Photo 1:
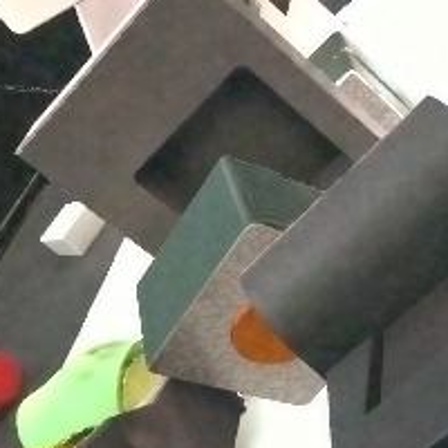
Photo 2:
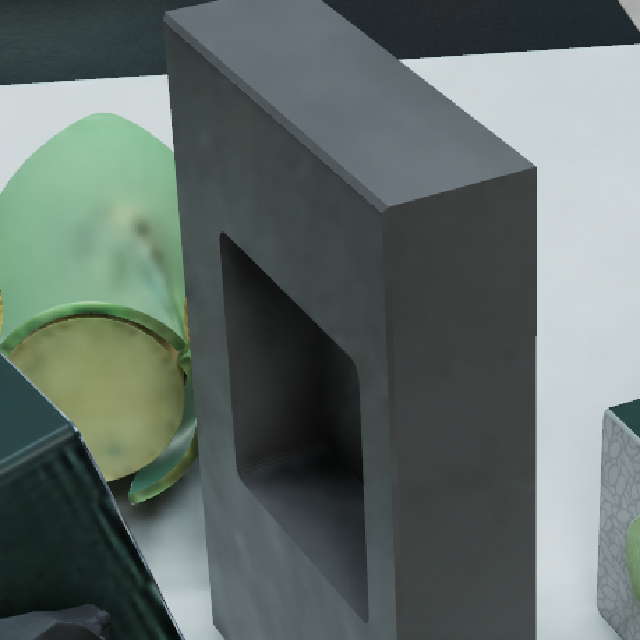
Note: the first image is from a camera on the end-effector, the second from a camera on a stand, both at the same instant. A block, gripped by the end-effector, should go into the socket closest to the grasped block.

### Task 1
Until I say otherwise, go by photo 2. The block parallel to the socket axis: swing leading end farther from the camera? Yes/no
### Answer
yes
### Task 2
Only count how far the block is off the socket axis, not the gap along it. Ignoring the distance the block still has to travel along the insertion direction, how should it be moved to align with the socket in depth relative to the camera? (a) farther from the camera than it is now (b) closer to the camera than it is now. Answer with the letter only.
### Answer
b
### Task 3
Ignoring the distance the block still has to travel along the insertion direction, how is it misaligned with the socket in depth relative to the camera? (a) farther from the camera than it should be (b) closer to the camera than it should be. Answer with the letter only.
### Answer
a
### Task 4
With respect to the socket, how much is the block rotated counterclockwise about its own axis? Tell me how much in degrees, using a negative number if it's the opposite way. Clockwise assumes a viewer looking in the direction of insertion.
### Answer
12.2
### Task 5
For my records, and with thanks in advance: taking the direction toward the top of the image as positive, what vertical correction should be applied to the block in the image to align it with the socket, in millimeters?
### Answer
+1.0 mm
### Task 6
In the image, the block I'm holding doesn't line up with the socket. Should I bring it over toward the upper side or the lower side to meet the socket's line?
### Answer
upper
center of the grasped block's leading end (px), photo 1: [251, 246]
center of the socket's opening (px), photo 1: [244, 172]
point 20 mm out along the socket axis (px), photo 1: [248, 214]
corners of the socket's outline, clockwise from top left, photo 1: [240, 61], [361, 167], [248, 270], [130, 177]
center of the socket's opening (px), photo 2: [292, 424]
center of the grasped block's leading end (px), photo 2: [97, 495]
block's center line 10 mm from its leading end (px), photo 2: [22, 539]
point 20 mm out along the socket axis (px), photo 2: [140, 473]
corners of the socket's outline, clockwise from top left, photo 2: [218, 226], [358, 364], [369, 629], [236, 476]
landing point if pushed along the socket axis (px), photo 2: [282, 436]
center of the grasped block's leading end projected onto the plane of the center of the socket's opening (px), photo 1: [246, 191]
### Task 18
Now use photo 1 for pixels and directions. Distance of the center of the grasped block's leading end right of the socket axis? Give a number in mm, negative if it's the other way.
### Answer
0.0
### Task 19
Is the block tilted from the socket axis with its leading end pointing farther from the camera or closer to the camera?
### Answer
closer
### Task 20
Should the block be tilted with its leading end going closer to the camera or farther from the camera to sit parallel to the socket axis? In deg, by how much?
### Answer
farther, 10.7°
